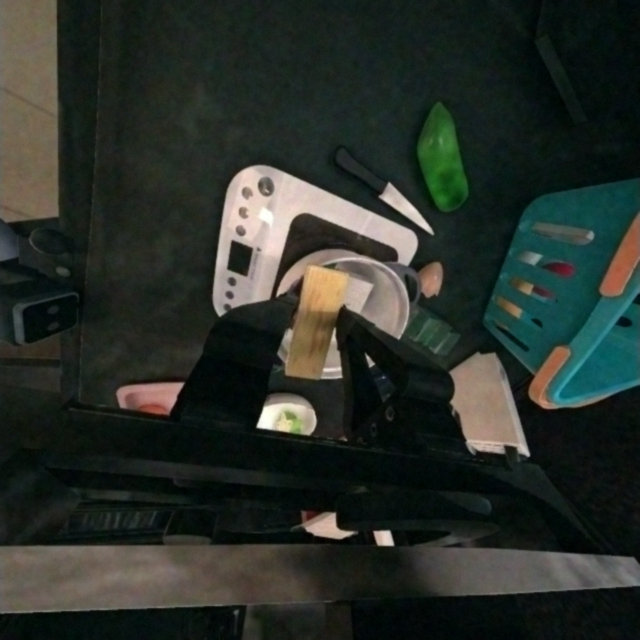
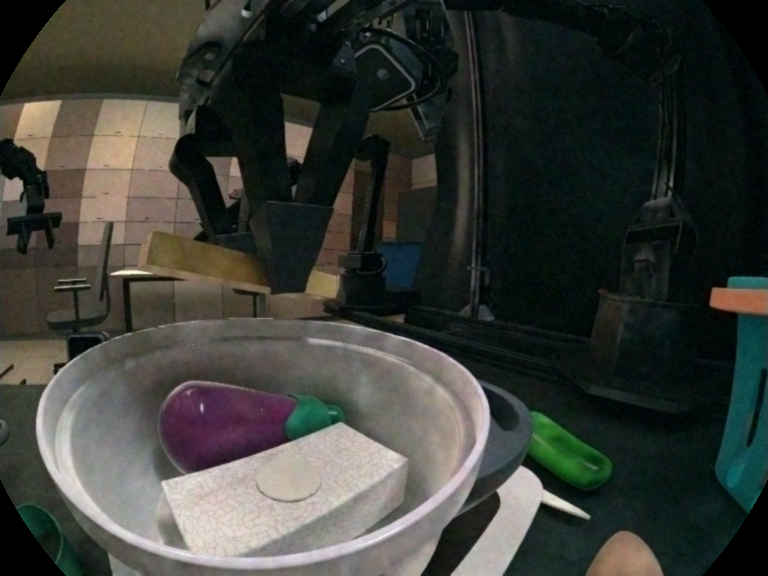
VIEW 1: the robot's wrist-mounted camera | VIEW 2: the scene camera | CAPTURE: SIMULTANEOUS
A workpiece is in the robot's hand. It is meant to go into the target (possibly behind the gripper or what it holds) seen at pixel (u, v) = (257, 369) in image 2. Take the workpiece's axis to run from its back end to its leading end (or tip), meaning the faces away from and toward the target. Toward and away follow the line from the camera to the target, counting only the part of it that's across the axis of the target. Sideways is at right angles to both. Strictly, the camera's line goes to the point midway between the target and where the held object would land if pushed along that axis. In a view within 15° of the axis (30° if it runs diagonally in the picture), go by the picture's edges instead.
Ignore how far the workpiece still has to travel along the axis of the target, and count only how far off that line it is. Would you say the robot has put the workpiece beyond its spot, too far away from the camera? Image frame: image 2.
Yes

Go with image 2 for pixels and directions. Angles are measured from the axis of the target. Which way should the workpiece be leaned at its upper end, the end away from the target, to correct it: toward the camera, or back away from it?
Toward the camera

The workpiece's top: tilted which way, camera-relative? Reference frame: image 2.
Away from the camera.

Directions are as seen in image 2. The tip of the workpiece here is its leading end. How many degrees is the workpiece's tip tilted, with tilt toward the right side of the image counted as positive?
-7°

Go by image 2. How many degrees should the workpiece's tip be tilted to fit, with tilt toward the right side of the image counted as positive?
7°

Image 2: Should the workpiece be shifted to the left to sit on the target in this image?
No

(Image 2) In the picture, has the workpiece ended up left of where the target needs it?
Yes
